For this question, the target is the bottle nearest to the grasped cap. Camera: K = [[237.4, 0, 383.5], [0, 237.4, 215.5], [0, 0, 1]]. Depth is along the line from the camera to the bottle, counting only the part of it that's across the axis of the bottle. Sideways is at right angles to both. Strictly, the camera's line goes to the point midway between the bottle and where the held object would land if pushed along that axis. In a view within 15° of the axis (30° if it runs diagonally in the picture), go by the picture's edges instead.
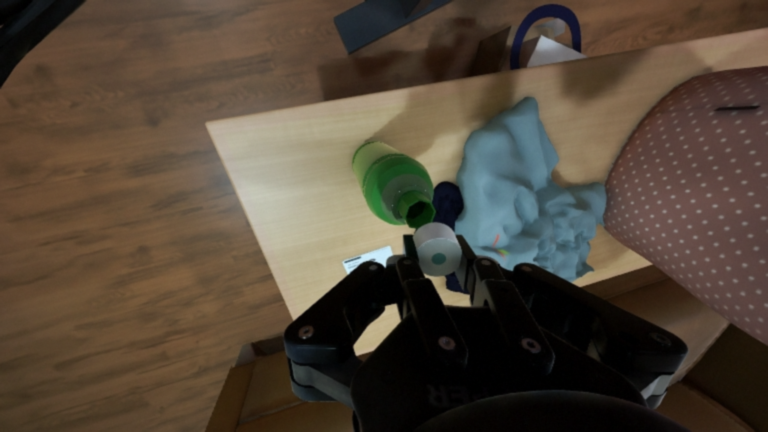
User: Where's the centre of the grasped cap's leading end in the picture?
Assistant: (433, 240)
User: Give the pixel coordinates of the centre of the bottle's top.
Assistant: (420, 214)
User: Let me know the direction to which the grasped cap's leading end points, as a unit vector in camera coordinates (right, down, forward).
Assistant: [0.02, -0.46, 0.89]
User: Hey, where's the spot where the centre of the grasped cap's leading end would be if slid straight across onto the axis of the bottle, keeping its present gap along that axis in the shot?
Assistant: (428, 223)
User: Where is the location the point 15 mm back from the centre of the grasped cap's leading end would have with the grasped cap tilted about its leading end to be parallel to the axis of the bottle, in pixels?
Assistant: (442, 251)
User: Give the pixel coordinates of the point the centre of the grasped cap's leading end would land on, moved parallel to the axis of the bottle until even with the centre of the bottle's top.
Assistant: (425, 230)
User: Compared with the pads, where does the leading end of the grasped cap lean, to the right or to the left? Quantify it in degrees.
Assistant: 0 degrees
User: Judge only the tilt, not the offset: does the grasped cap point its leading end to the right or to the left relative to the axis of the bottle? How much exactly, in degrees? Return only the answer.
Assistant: 13 degrees right
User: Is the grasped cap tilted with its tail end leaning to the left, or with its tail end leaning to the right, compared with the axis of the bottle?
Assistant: Left
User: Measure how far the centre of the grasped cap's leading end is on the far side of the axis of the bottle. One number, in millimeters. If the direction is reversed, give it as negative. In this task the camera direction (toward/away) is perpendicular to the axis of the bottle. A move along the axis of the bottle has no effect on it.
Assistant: 13.7
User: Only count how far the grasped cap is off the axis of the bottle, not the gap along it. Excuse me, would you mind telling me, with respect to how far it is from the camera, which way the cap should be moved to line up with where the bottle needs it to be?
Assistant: Nearer the camera
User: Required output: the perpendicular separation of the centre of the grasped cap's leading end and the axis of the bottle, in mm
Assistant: 14.5
